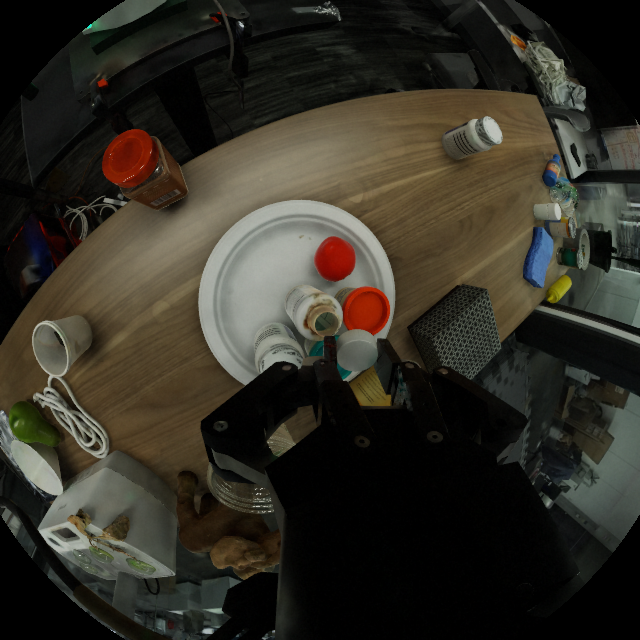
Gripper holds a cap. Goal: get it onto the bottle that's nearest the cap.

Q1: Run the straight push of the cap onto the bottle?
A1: No. Tilt the cap's rear end 15 degrees to the right and 18 degrees toward the top of the picture, pivoting on its leading end. Move the cap 0.90 cm to the left and 0.54 cm toward the top of the picture. Then push it straight on.
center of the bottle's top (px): (327,324)
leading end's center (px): (355,345)
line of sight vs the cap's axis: 39 degrees
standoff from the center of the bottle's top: 3.71 cm
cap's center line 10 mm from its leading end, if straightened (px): (361,351)
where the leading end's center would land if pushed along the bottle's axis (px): (337,330)
